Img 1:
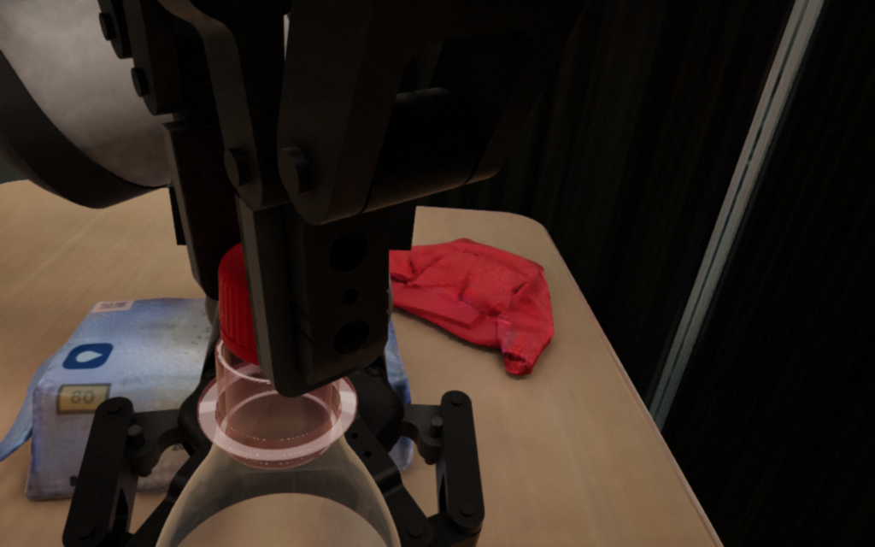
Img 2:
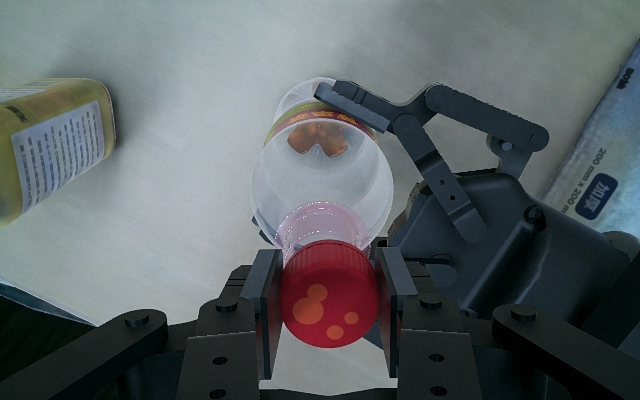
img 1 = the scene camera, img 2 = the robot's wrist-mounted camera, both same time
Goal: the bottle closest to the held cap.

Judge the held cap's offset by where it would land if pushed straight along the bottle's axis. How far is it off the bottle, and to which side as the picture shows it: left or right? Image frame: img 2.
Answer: 1.7 mm to the right
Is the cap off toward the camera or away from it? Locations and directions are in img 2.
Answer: away
